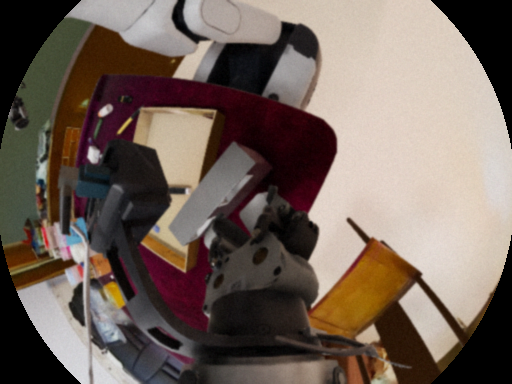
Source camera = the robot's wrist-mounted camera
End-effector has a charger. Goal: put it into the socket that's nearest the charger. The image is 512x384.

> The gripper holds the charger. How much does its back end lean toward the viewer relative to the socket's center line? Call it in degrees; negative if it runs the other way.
10
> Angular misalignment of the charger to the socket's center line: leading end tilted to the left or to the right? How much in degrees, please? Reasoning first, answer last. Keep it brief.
Leading end at [254, 202]
10 mm back along its center line: [258, 209]
If it were straight, that would be at [260, 208]
The difference has a component of 1.5 px to the left
At about 0.86 px/mm, that's 1.5 / 0.86 = 1.7 mm
Its back end leans asin(1.7 / 10) = 10° that way, so its leading end points to the right
So: 10° right
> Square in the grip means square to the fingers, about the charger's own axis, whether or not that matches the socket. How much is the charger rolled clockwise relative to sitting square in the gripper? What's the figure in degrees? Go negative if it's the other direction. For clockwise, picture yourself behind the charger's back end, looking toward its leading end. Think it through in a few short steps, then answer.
Across its leading end, its midline runs from [244, 211] to [264, 191]
Square in the fingers, that would run from [241, 212] to [267, 191]
So it's rolled about 17° anticlockwise
So: -17
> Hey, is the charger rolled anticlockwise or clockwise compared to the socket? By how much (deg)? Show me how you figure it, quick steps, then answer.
Across its leading end, its midline runs from [244, 211] to [264, 191]
Matched to the socket, that would run from [241, 212] to [267, 191]
So it's rolled about 16° anticlockwise
So: 16° anticlockwise
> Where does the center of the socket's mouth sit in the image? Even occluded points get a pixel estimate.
[235, 190]
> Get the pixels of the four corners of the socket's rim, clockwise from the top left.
[244, 177], [251, 177], [228, 202], [220, 204]
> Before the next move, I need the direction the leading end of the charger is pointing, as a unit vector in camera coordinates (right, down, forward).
[-0.53, -0.78, 0.33]
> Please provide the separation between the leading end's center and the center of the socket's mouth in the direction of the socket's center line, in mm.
26.3
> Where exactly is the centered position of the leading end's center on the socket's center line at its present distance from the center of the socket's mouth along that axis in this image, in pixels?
[250, 206]
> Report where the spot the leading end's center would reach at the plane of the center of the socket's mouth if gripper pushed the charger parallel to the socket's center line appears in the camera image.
[238, 186]
